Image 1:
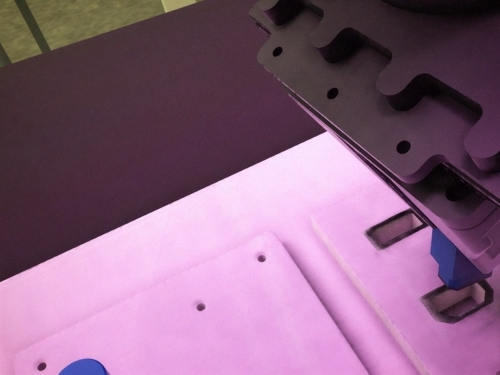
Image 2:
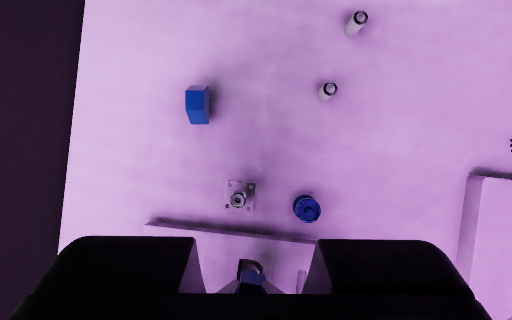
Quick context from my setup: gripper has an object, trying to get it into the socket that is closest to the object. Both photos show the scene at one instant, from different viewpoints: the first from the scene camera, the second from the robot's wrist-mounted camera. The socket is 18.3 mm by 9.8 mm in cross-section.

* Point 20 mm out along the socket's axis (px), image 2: (249, 296)
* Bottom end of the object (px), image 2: (249, 285)
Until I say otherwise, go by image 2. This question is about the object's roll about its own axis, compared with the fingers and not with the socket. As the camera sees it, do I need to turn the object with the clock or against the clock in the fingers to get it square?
against
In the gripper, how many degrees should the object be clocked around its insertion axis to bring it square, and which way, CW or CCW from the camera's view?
9° CCW
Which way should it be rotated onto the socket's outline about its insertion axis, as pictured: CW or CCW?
CCW
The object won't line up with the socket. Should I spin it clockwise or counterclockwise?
Spin it 4° counterclockwise.
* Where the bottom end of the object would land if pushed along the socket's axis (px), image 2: (249, 276)
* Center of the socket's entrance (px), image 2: (249, 280)
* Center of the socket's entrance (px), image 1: (460, 298)
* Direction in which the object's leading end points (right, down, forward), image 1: [0.16, 0.70, 0.70]
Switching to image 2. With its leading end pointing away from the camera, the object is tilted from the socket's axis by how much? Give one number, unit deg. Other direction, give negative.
2
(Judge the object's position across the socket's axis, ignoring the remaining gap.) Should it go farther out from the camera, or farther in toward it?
Farther out from the camera, 2 mm.
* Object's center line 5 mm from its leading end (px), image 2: (249, 289)
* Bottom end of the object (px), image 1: (466, 274)
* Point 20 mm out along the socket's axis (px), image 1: (463, 263)
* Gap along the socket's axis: 12 mm
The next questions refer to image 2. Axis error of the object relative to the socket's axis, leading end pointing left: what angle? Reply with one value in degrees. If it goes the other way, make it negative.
1
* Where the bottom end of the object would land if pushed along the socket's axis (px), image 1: (464, 295)
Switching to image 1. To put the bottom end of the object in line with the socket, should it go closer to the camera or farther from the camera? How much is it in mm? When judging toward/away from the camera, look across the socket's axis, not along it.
Closer, 1 mm
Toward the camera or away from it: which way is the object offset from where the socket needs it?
Away
